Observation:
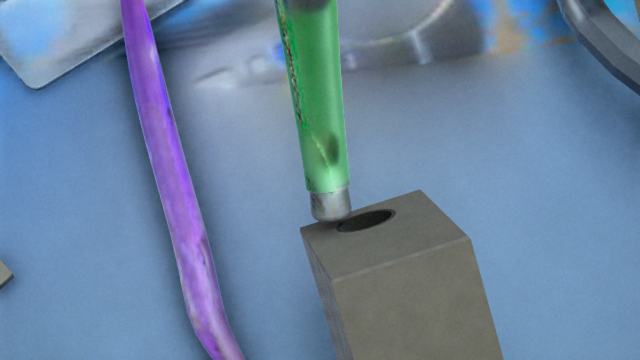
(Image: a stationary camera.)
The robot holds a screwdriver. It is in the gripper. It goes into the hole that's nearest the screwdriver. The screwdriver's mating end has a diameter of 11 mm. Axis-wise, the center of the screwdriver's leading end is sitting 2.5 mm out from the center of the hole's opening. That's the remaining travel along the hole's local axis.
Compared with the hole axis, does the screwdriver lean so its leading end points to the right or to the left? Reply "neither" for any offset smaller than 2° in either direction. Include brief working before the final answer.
Leading end at [332, 217]
30 mm back along its center line: [316, 95]
If it were straight, that would be at [296, 97]
The difference has a component of 19.9 px to the right
At about 4.34 px/mm, that's 19.9 / 4.34 = 4.6 mm
Its back end leans asin(4.6 / 30) = 9° that way, so its leading end points to the left
Answer: left
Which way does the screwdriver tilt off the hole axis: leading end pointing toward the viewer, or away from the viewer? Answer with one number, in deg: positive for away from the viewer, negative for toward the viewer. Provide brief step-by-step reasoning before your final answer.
If it were straight, the screwdriver would be seen about 75° from end-on
It's seen about 71° from end-on
Its back end leans 75 - 71 = 4° toward the viewer, so its leading end points away from the viewer
Answer: +4
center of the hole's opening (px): [366, 220]
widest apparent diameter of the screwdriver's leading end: 40 px
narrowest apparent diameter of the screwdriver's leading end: 13 px
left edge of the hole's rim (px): [340, 228]
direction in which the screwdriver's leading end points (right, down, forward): [0.12, 0.95, 0.30]
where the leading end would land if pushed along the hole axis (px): [335, 227]
